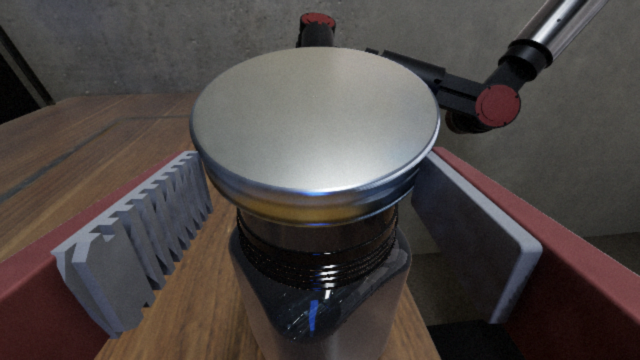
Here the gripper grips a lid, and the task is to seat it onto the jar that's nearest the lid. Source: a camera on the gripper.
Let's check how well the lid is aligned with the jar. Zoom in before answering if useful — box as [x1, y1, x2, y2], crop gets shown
[180, 40, 500, 360]
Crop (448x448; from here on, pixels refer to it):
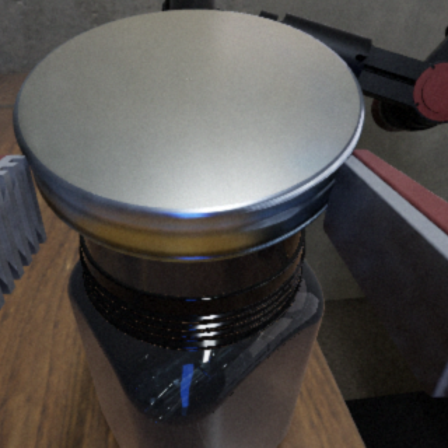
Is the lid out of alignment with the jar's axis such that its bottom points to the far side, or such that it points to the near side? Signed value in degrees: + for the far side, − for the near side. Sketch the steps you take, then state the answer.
Bottom at [192, 131]
10 mm back along its center line: [191, 100]
If it were straight, that would be at [192, 95]
The difference has a component of 3.5 px to the near side
At about 1.24 px/mm, that's 3.5 / 1.24 = 2.8 mm
Its top leans asin(2.8 / 10) = 16° that way, so its bottom points to the far side
So: 16
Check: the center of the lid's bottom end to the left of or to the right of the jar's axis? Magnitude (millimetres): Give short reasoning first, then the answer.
Bottom at [192, 131], jar at [192, 212]
Gap along the axis ≈ 33.5 mm
Pushed straight on, it lands at [193, 226]
Its miss has a component of 0.8 px right
Scale that way ≈ 2.96 px/mm
Offset = 0.8 / 2.96 = 0.3 mm
So: right, 0.3 mm
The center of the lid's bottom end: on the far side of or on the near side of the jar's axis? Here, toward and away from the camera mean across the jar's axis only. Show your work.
Bottom at [192, 131], jar at [192, 212]
Gap along the axis ≈ 33.5 mm
Pushed straight on, it lands at [193, 226]
Its miss has a component of 13.5 px to the near side
Scale that way ≈ 1.8 px/mm
Offset = 13.5 / 1.8 = 7.5 mm
So: near side
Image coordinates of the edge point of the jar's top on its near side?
[192, 301]
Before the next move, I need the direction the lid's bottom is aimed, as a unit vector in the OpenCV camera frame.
[0.02, 0.64, 0.77]
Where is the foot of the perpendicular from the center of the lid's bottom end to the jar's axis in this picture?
[191, 120]
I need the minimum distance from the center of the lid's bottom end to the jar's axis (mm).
7.5 mm
